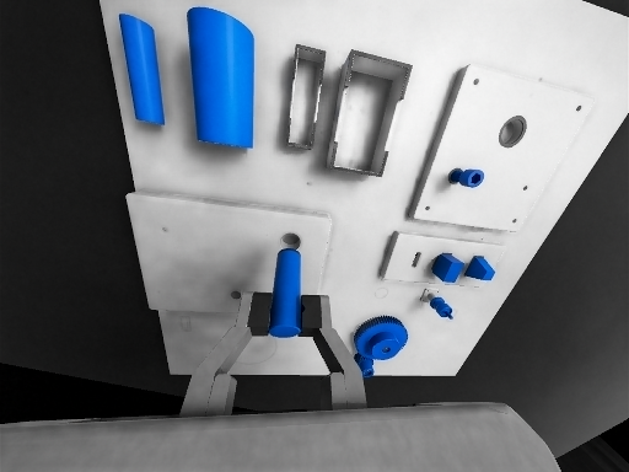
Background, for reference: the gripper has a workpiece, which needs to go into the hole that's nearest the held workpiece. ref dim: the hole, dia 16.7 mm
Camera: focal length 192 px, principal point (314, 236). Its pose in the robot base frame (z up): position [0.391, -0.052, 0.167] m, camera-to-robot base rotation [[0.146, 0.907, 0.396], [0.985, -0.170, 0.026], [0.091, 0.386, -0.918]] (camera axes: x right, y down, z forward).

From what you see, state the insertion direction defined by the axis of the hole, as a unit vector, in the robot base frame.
[0.00, 0.00, -1.00]
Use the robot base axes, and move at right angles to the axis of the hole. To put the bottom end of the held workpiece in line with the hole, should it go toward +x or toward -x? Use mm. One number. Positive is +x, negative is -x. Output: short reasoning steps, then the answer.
Move to the right ≈ 0.2 mm, along [0.25, 0.97, 0.00]
Move further from the camera ≈ 4.8 mm, along [0.97, -0.25, 0.00]
x: 0.2 × 0.25 + 4.8 × 0.97 = 4.7 mm
Answer: 4.7
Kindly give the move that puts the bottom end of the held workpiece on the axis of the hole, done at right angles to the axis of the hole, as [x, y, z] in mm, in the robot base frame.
[4.7, -1.0, 0.0]
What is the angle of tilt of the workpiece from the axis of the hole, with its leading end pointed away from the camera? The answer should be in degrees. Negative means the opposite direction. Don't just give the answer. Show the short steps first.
If it were straight, the workpiece would be seen about 29° from end-on
It's seen about 50° from end-on
Its rear end leans 50 - 29 = 21° further from the camera, so its leading end points nearer to the camera
Answer: -21
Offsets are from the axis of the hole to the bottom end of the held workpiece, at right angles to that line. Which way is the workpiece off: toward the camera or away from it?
Toward the camera, 4.8 mm.
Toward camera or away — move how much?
4.8 mm away from the camera.
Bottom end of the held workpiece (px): (289, 255)
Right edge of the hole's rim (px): (300, 243)
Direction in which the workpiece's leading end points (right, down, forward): [-0.05, -0.69, 0.72]
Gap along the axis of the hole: 31.7 mm
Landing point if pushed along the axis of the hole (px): (290, 237)
